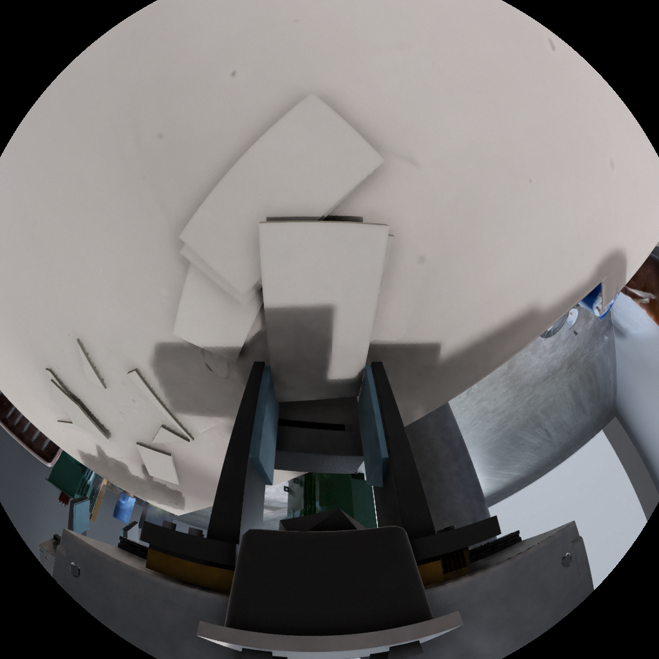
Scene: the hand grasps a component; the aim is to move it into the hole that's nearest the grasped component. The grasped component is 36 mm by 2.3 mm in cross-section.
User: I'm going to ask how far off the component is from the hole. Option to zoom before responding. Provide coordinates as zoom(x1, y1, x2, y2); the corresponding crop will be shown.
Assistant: zoom(180, 180, 550, 550)
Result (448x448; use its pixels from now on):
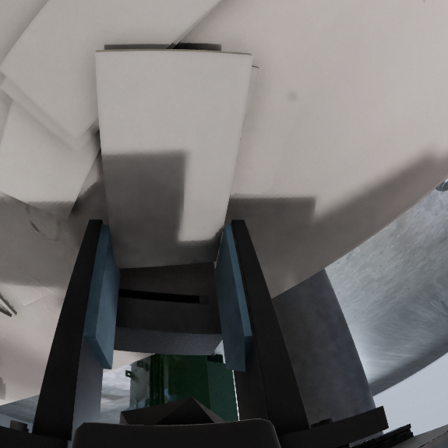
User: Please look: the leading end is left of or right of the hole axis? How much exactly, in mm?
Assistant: right, 2.1 mm
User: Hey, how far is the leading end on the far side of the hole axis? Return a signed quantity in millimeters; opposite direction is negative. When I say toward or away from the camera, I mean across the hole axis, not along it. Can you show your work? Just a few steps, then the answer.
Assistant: Leading end at [166, 263], hole at [151, 296]
Gap along the axis ≈ 15.5 mm
Pushed straight in, it lands at [159, 288]
Its miss has a component of 9.7 px away from the camera
Scale that way ≈ 2.07 px/mm
Offset = 9.7 / 2.07 = 4.7 mm
=> 4.7
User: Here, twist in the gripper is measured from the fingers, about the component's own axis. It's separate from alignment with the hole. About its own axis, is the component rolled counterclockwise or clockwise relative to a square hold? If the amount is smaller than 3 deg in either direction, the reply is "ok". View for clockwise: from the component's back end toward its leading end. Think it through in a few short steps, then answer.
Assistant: Across its leading end, its midline runs from [115, 266] to [215, 258]
Square in the fingers, that would run from [115, 261] to [216, 263]
So it's rolled about 6° counterclockwise
=> counterclockwise
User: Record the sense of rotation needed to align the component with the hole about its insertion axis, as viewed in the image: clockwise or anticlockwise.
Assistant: clockwise
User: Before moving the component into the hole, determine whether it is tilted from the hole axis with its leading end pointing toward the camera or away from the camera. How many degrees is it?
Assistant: away, 3 deg
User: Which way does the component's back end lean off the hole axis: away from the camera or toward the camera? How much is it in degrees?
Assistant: toward, 3 deg
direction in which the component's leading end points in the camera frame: [-0.06, 0.81, 0.58]
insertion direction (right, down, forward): [-0.20, 0.81, 0.55]
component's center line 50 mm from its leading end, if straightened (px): [199, 137]
